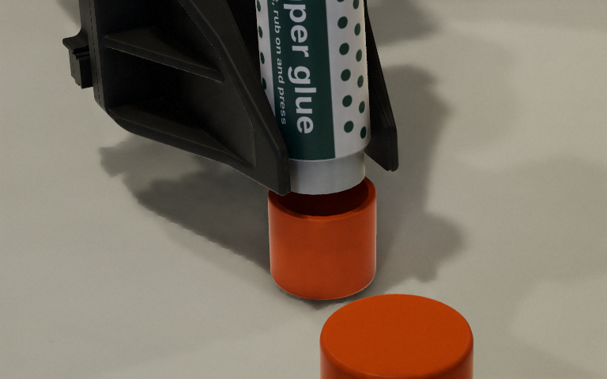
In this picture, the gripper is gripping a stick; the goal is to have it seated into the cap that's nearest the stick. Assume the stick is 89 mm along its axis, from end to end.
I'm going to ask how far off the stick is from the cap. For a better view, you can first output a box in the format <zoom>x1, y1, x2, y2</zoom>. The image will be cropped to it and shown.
<zoom>140, 0, 460, 320</zoom>
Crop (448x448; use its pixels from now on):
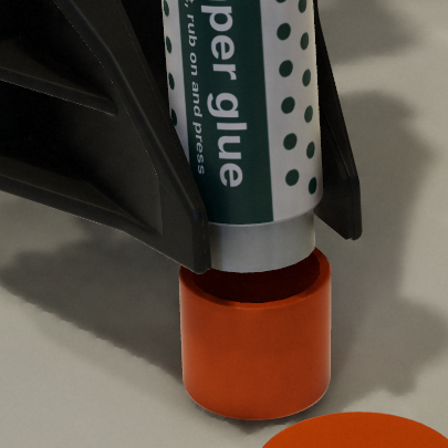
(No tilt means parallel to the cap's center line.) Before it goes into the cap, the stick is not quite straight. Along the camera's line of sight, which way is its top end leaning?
Away from the camera
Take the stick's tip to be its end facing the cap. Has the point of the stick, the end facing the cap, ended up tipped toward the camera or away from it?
Toward the camera
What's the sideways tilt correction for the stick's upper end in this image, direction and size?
Right, 2°
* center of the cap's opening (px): x=254, y=268
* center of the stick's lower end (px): x=253, y=247
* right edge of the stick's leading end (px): x=315, y=243
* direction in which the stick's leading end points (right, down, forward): [0.06, 0.91, 0.40]
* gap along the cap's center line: 4.6 mm
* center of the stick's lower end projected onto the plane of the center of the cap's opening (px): x=253, y=268
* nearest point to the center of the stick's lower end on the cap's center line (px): x=254, y=247
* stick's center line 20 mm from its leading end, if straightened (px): x=251, y=154
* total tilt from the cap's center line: 8 degrees
